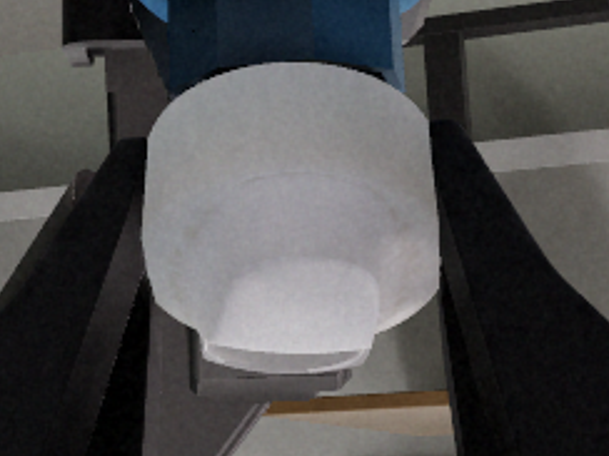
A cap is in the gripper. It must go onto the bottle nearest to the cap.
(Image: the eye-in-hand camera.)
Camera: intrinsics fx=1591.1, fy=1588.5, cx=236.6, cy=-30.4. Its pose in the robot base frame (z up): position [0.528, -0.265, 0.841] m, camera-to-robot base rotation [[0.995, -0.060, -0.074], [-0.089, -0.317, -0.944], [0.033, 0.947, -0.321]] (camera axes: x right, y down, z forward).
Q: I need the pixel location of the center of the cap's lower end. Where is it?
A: (290, 157)
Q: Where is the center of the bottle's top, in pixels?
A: (288, 91)
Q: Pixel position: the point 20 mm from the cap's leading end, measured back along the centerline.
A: (294, 315)
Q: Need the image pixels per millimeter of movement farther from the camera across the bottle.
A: 2.2
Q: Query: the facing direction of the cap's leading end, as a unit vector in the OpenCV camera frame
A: [0.01, -0.71, 0.70]
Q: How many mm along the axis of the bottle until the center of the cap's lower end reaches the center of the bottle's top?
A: 7.6 mm
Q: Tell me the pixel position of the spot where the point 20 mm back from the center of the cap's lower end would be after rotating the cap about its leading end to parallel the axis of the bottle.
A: (299, 344)
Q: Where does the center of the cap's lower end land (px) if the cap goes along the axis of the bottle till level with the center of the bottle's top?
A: (287, 90)
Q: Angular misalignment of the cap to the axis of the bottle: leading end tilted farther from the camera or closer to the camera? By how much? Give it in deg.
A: Farther, 26°
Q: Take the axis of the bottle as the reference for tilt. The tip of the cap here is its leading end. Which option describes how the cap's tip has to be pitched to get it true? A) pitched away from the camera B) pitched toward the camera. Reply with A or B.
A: B
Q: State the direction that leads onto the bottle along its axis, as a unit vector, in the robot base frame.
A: [0.00, 0.00, -1.00]
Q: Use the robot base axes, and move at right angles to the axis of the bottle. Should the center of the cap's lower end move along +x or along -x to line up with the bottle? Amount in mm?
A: 0.0 mm
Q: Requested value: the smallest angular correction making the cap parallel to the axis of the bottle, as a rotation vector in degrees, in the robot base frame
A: [26, 0, 0]
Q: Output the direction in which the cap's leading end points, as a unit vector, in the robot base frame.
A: [0.00, -0.44, -0.90]
